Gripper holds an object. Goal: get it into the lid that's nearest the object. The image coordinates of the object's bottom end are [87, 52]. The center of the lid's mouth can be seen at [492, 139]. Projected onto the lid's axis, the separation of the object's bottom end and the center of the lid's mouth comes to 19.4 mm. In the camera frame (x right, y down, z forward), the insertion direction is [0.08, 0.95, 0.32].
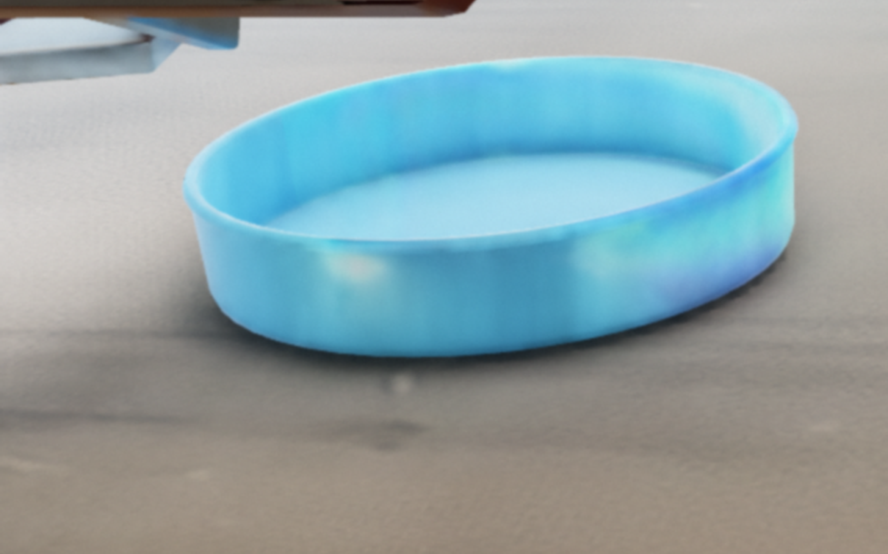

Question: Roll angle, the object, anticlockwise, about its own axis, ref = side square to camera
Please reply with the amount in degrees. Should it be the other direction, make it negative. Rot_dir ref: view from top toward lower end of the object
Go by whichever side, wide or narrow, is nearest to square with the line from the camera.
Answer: -19

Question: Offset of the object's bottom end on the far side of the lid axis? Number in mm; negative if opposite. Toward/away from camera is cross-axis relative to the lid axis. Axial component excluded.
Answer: -16.2

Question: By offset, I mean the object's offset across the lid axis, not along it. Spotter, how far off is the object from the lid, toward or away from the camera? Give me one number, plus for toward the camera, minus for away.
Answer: +16.2 mm

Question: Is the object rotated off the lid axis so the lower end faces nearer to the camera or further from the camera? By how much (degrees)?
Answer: 0°
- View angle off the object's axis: 77°
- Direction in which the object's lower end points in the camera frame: [0.08, 0.95, 0.31]
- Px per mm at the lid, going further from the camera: 2.6
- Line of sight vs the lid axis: 74°
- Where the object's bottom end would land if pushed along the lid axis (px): [119, 236]
